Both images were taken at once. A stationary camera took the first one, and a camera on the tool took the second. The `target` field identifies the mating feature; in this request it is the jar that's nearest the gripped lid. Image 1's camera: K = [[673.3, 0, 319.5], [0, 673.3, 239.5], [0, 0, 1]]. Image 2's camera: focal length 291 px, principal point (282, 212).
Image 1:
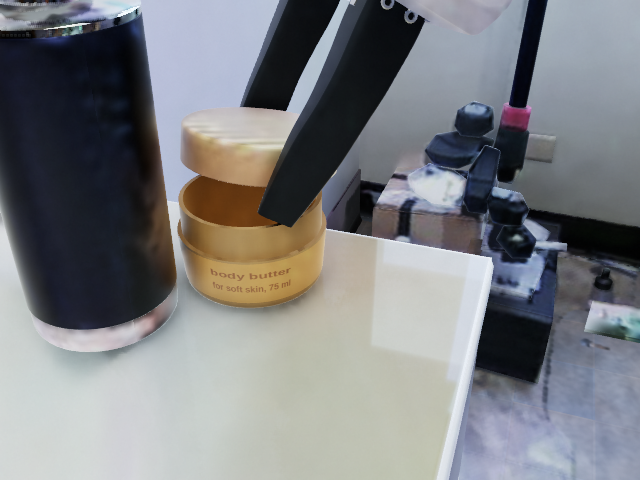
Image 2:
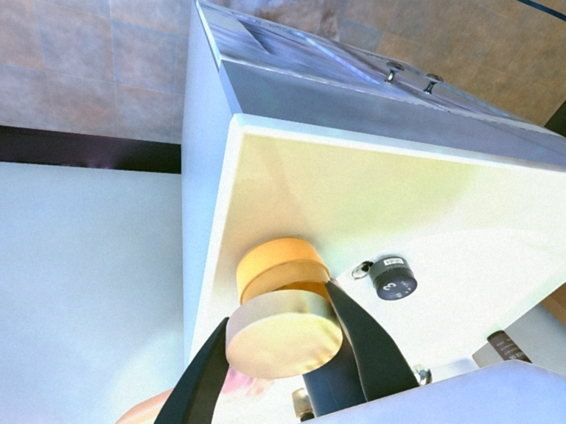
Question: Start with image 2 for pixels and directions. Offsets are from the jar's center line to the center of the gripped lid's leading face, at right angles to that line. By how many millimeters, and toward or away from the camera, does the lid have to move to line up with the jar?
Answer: 5 mm away from the camera.
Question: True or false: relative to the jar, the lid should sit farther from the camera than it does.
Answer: True
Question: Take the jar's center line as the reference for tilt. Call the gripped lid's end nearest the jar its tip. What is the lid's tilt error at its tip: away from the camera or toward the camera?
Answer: The tip is off by 7° away from the camera.
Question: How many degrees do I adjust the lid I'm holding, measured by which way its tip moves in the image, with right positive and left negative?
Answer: -8°
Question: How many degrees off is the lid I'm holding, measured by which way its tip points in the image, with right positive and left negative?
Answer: 8°
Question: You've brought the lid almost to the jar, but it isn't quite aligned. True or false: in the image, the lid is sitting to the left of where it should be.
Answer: True
